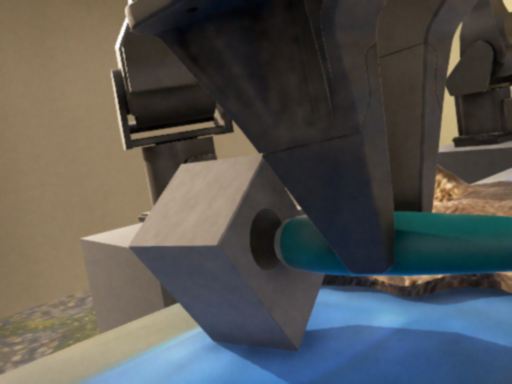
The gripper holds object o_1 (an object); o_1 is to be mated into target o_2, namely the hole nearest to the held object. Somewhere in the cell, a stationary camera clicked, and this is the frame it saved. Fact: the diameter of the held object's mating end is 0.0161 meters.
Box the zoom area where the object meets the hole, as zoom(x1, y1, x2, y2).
zoom(190, 80, 470, 360)
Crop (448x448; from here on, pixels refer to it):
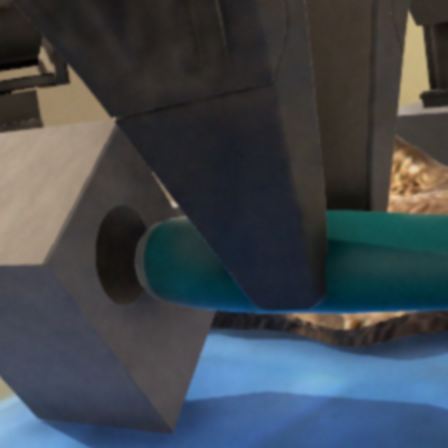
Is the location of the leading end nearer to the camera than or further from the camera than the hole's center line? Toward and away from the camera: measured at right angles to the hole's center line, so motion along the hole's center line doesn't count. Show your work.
Leading end at (153, 261), hole at (124, 254)
Gap along the axis ≈ 2.9 mm
Pushed straight in, it lands at (139, 261)
Its miss has a component of 15.1 px further from the camera
Scale that way ≈ 3.1 px/mm
Offset = 15.1 / 3.1 = 4.9 mm
Answer: further
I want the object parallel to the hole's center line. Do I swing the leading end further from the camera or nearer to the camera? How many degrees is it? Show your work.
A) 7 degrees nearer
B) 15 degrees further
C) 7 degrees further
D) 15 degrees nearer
If it were straight, the object would be seen about 58° from end-on
It's seen about 51° from end-on
Its rear end leans 58 - 51 = 7° nearer to the camera, so its leading end points further from the camera
Answer: A
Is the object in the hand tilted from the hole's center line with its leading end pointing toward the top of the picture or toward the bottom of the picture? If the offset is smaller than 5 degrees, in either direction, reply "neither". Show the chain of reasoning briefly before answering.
Leading end at (153, 261)
30 mm back along its center line: (304, 261)
If it were straight, that would be at (315, 258)
The difference has a component of 2.5 px toward the bottom of the picture
At about 6.44 px/mm, that's 2.5 / 6.44 = 0.4 mm
Its rear end leans asin(0.4 / 30) = 1° that way, so its leading end points toward the top of the picture
Answer: neither
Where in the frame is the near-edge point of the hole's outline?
(95, 255)
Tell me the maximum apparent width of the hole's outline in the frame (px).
100 px
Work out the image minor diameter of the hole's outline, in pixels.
56 px
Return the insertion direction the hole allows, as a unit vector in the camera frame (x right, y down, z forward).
[-0.82, 0.07, 0.57]
